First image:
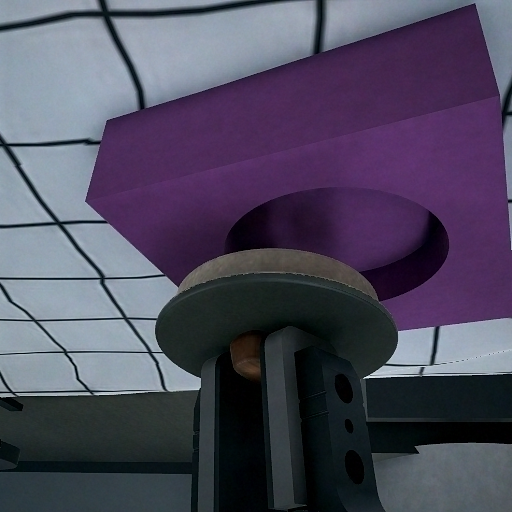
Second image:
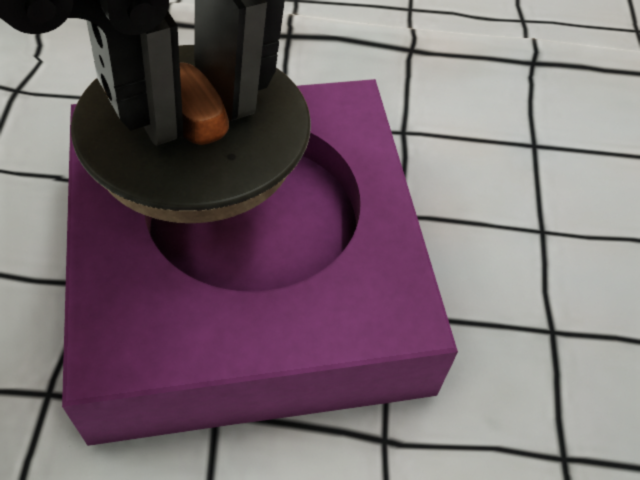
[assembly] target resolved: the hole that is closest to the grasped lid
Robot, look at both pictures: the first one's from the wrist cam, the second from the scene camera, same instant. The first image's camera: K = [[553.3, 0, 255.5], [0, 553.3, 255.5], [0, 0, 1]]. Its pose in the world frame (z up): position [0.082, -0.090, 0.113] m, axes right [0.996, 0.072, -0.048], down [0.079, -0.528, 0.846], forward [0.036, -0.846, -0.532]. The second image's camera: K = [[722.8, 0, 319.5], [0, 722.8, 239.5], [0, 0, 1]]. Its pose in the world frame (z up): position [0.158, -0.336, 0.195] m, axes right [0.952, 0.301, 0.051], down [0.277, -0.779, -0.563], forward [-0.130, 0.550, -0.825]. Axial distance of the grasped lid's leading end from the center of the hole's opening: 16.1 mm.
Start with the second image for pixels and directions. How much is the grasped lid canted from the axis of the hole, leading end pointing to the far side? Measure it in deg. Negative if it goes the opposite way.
-4

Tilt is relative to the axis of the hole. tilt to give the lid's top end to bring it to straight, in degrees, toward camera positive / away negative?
+4°
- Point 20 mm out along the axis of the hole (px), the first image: (335, 322)
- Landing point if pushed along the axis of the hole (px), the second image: (201, 186)
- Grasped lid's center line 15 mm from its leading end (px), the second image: (192, 107)
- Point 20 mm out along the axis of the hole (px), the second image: (251, 151)
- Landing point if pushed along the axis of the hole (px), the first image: (277, 255)
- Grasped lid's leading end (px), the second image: (195, 149)
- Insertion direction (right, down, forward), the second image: [-0.05, 0.56, 0.83]

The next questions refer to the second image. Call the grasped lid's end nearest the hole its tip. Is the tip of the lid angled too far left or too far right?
Too far left
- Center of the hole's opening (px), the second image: (253, 198)
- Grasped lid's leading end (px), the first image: (276, 306)

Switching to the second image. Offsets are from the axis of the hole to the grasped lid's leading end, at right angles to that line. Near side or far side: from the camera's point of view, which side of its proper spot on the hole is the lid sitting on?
Far side
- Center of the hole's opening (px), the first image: (333, 257)
